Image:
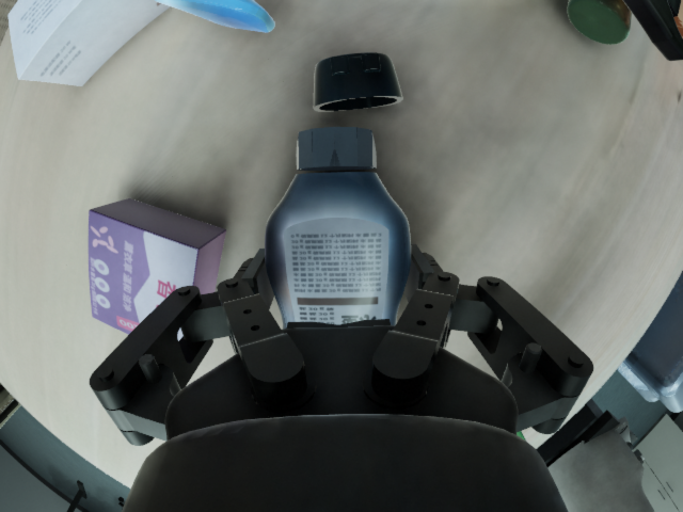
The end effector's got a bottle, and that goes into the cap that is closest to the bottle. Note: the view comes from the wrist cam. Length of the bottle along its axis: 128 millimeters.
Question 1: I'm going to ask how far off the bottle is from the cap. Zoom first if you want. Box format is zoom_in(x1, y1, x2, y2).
zoom_in(160, 30, 560, 430)
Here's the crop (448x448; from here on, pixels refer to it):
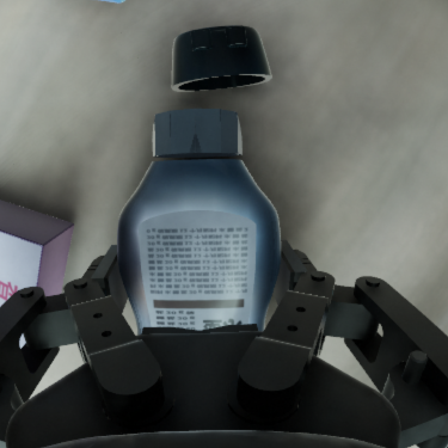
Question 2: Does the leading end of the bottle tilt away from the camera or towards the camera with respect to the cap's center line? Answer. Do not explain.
Away
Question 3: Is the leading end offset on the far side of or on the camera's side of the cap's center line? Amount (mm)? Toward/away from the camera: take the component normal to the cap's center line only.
Unclear from this view: somewhere between 12 mm to the camera's side and 3 mm to the far side. I'd look again from closer, or from another side.
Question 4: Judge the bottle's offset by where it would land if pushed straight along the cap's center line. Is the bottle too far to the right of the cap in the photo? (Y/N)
N
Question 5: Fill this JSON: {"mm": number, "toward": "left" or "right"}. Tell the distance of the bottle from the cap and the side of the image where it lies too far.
{"mm": 11, "toward": "left"}
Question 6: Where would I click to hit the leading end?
(196, 115)
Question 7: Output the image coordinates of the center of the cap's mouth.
(221, 83)
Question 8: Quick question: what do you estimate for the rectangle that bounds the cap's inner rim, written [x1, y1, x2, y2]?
[178, 75, 264, 90]
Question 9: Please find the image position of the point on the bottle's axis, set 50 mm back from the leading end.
(198, 239)
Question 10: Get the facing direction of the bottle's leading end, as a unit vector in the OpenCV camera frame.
[-0.02, -0.97, -0.23]
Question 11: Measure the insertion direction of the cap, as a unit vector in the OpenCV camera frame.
[-0.12, -0.93, -0.34]
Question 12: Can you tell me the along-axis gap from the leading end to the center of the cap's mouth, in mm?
12 mm
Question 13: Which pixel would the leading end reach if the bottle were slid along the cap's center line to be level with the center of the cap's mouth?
(192, 86)
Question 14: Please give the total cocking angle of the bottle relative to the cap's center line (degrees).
9 degrees
